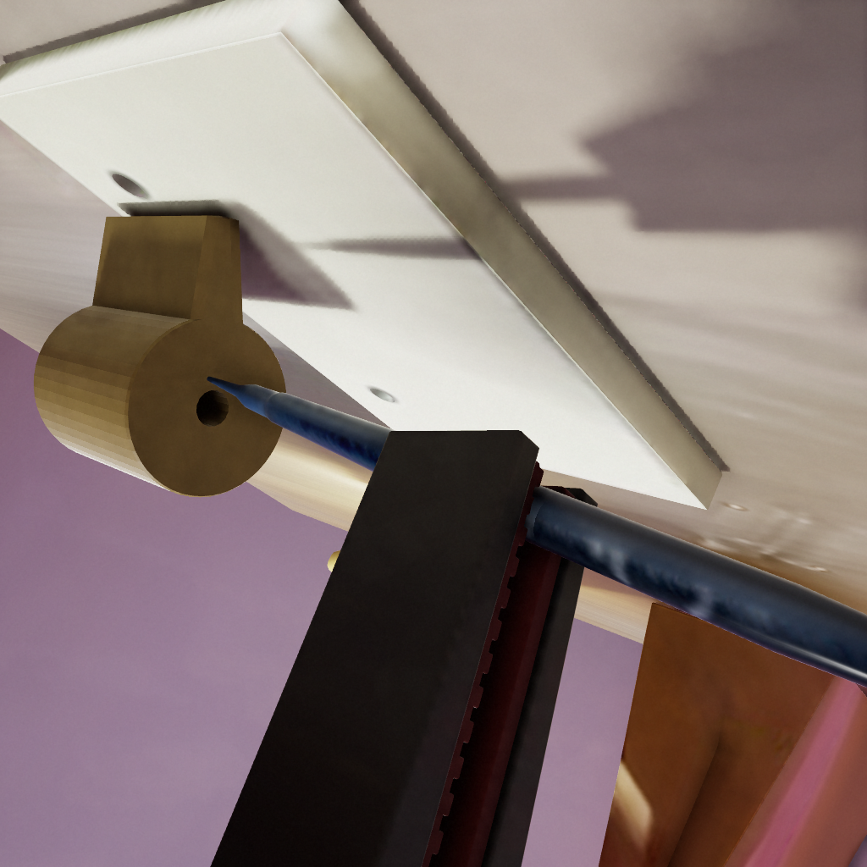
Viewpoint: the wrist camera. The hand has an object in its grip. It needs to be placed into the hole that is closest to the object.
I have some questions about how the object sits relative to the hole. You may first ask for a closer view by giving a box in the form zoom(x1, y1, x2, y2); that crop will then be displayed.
zoom(140, 270, 310, 440)
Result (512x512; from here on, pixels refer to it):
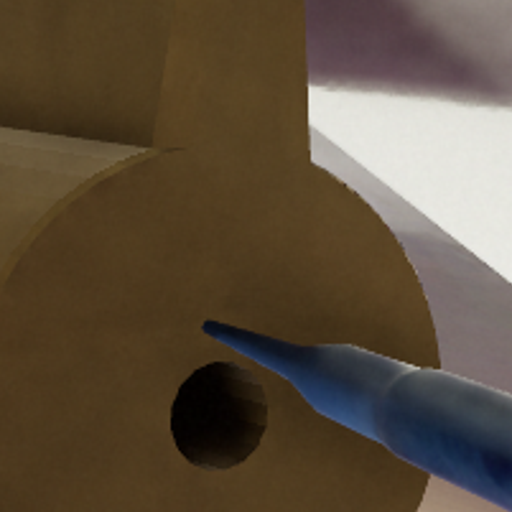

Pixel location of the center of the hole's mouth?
[219, 416]

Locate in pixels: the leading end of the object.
[208, 326]

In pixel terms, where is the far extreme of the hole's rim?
[266, 427]

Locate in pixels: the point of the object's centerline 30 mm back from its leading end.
[452, 427]

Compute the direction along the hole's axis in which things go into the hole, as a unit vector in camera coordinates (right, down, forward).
[-0.70, -0.16, 0.69]

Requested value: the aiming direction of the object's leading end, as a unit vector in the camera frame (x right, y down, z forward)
[-0.66, -0.24, 0.71]

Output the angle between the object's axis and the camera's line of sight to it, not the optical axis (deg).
30.3 degrees

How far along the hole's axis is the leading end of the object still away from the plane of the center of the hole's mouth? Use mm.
1.9 mm

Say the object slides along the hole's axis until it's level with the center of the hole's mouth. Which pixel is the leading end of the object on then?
[194, 323]

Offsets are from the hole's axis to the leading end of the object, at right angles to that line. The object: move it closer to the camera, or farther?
Farther

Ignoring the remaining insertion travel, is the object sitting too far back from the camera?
No.

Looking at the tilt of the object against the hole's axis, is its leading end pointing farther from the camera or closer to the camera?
Farther

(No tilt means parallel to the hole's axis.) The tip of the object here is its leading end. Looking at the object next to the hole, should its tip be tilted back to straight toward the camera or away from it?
Its tip should be tilted back toward the camera.

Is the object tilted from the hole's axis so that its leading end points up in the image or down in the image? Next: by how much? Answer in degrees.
Up, 5.1 degrees

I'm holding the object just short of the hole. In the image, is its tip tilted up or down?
Up

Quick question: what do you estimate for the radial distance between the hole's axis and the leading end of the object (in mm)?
6.8 mm
